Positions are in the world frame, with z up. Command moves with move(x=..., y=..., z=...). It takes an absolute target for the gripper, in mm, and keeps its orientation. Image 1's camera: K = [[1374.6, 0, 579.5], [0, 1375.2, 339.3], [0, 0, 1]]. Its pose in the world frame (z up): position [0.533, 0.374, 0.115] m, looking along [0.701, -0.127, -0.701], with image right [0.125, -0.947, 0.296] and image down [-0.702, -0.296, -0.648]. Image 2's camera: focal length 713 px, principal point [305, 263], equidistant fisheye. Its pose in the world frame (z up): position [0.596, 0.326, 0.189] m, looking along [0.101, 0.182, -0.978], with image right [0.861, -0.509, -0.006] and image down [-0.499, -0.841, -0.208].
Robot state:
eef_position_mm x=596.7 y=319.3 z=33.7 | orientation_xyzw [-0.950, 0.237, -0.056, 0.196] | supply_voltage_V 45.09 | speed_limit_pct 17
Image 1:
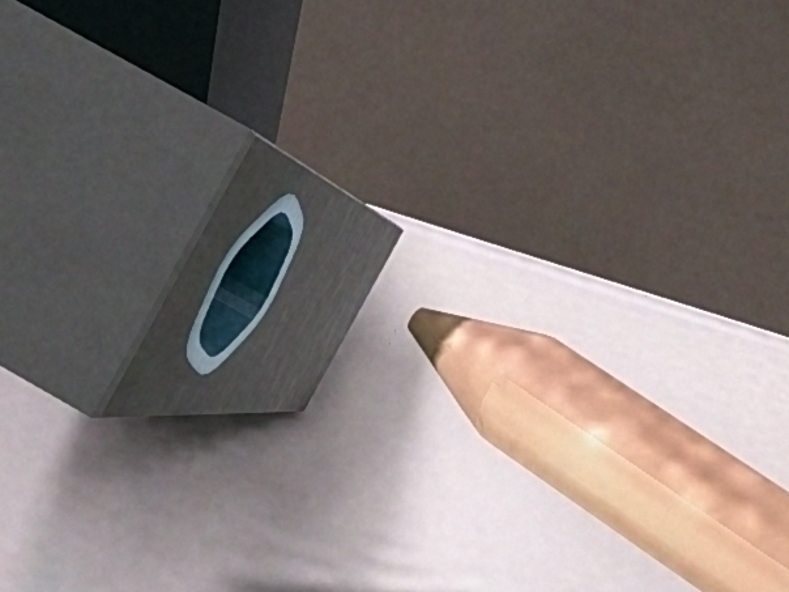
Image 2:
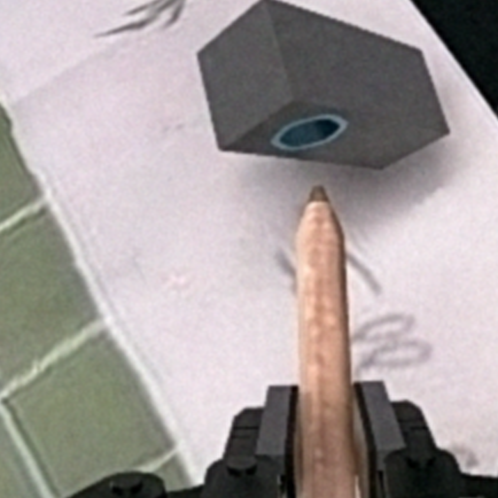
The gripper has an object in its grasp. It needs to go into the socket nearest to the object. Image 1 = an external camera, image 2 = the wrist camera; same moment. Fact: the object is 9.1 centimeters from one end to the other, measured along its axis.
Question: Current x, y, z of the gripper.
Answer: x=596.7 y=319.3 z=33.7

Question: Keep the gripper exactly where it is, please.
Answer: move(x=596.7, y=319.3, z=33.7)

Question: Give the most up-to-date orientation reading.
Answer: [-0.950, 0.237, -0.056, 0.196]

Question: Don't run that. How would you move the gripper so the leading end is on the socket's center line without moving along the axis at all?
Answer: move(x=599.4, y=318.5, z=22.5)
